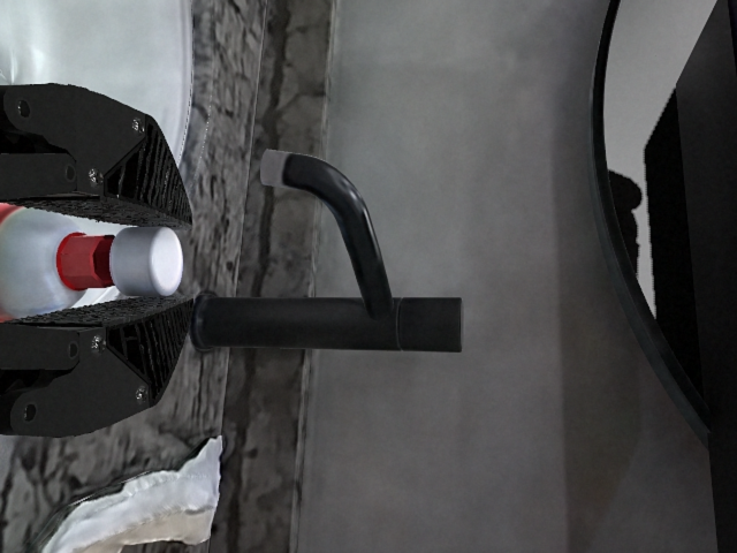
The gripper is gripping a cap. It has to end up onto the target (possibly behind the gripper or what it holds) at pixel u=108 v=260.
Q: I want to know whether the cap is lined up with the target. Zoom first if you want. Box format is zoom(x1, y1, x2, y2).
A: zoom(40, 200, 180, 340)
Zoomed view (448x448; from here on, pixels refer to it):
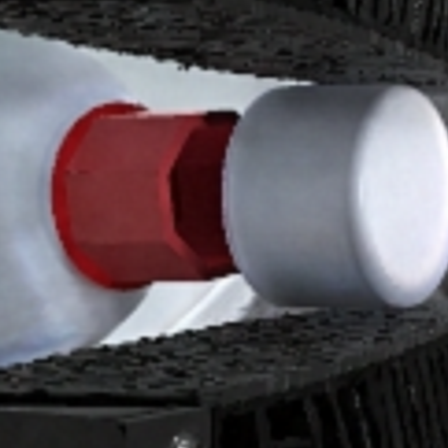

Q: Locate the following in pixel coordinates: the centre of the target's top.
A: (220, 194)

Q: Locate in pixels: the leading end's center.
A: (278, 197)

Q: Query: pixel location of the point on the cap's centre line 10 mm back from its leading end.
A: (371, 197)

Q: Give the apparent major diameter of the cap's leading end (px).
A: 223 px

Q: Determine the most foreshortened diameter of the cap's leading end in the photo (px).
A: 117 px

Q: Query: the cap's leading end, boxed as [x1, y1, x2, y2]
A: [216, 86, 333, 308]

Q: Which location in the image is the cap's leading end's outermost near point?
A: (215, 199)

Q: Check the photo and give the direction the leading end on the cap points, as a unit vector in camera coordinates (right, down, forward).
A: [-1.00, 0.00, 0.09]

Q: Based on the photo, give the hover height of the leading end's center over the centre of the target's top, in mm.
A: 3.9 mm

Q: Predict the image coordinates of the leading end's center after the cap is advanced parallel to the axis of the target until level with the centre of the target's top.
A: (245, 198)

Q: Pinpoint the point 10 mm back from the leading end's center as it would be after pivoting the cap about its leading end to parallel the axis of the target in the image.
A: (363, 195)

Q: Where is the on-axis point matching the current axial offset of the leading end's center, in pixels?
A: (254, 193)

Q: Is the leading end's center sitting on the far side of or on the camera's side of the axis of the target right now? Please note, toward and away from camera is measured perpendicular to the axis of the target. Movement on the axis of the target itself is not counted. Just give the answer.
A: far side

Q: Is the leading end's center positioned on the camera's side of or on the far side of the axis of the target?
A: far side

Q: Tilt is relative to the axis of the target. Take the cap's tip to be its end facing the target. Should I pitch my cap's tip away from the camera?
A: Yes.

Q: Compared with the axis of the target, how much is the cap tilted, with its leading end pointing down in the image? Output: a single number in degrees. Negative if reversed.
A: -0.9
